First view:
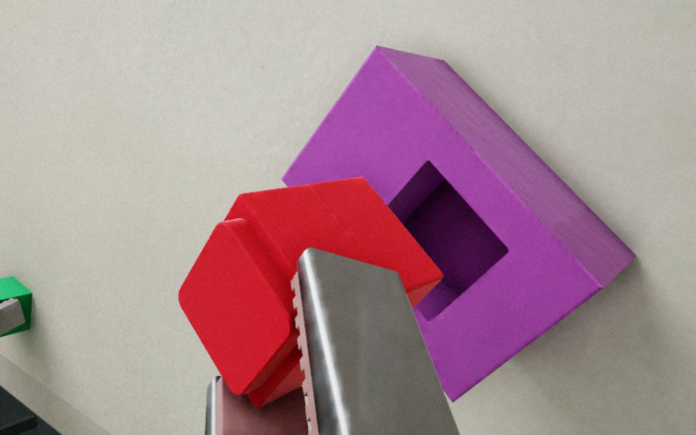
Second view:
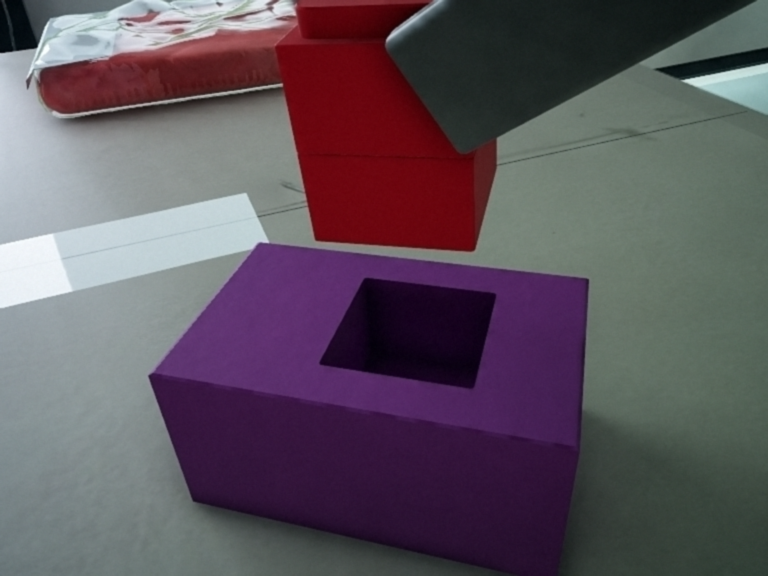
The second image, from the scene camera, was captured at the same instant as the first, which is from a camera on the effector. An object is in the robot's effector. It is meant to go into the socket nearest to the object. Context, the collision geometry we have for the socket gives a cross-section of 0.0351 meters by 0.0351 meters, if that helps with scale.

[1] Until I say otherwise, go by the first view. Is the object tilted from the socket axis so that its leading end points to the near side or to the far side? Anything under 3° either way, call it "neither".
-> near side
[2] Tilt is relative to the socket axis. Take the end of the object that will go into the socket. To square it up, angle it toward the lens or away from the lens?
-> Away from the lens
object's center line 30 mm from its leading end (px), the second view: (397, 60)
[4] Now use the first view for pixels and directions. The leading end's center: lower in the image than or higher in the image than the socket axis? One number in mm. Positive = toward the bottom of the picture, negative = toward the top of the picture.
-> 0.3
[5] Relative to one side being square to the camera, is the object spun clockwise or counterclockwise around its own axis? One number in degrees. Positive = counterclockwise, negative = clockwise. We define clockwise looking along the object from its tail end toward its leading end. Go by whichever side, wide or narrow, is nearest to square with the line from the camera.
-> 25
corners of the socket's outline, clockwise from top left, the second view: (364, 277), (496, 293), (473, 389), (318, 364)
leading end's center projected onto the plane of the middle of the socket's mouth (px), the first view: (429, 243)
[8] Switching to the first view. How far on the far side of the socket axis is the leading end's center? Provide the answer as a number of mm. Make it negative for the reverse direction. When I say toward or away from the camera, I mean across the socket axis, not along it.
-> -0.2
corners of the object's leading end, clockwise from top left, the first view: (362, 175), (445, 275), (370, 350), (303, 255)
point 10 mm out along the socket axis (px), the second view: (411, 292)
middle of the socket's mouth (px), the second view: (412, 326)
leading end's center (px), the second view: (410, 202)
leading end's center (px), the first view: (367, 264)
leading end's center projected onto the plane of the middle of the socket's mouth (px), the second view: (414, 326)
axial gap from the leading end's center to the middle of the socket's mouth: 33.3 mm
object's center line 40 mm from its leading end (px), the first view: (241, 306)
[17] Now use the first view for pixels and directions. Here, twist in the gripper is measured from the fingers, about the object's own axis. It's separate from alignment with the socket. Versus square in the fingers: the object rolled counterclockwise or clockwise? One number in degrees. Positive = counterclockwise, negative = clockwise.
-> -1
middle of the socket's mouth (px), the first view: (428, 242)
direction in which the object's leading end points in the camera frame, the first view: [0.64, -0.14, 0.75]
